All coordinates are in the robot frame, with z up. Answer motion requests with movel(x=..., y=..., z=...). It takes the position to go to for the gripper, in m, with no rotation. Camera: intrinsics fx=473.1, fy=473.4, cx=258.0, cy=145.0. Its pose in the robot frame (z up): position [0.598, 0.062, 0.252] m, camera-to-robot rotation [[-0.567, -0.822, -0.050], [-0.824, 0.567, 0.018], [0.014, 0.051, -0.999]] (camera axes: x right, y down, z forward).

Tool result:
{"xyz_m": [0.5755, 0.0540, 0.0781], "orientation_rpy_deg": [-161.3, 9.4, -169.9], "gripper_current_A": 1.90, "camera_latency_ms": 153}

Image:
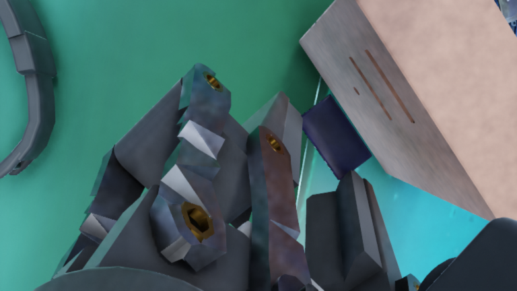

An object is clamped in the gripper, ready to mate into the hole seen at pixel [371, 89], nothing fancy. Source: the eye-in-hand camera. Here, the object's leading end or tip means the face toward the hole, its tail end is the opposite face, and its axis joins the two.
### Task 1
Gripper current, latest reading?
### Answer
1.90 A
